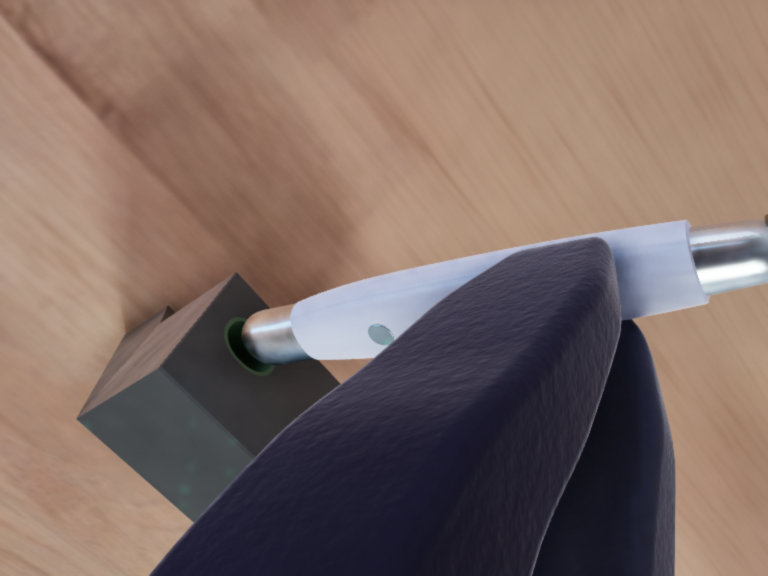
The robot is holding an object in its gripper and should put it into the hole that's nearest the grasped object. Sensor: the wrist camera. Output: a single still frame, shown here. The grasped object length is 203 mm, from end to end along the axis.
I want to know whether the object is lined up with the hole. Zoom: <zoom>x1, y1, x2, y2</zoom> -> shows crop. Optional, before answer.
<zoom>100, 200, 400, 500</zoom>
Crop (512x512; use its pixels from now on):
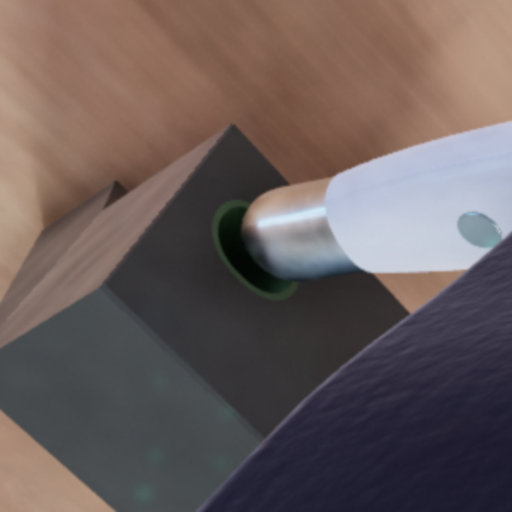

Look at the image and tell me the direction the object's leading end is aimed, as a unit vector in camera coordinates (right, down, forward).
[-0.82, 0.18, 0.54]

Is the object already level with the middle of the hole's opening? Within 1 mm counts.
No

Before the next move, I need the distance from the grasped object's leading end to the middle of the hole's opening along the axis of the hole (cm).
0.8

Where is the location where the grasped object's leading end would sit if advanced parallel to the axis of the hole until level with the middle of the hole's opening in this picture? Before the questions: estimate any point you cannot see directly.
(217, 263)

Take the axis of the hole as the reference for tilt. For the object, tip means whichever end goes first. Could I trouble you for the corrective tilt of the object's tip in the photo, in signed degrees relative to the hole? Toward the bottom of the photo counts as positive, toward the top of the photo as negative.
+14°

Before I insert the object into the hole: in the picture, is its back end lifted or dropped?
Dropped

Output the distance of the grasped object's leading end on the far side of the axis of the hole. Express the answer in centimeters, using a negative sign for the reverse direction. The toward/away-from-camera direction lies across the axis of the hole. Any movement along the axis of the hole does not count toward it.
-0.8

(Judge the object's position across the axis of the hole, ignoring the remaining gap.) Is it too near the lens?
Yes

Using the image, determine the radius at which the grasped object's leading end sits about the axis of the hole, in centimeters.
0.8
